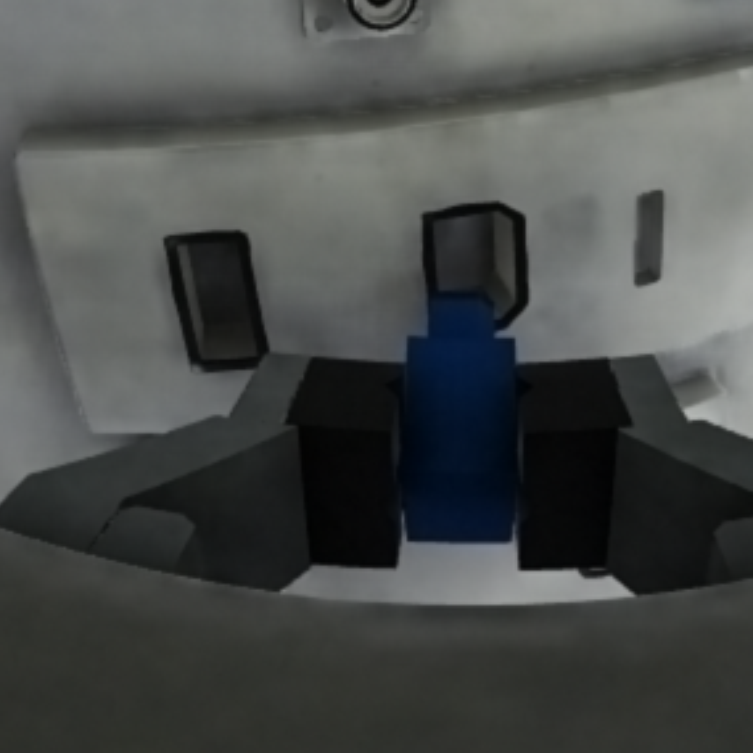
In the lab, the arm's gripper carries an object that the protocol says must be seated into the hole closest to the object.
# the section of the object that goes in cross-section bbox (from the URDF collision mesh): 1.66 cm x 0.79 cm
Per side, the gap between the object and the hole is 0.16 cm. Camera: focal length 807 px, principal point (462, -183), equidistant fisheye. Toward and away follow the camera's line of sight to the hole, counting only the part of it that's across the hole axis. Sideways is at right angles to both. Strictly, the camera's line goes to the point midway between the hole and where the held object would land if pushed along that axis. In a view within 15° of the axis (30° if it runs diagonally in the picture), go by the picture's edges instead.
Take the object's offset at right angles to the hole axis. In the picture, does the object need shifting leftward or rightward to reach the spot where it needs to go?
It needs shifting rightward.
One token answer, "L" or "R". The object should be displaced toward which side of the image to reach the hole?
R
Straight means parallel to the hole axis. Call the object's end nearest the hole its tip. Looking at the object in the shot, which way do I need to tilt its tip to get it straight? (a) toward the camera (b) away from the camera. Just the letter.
b
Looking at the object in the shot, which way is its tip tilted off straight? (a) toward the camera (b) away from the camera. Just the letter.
a
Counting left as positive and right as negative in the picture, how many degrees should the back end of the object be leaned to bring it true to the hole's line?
-21°
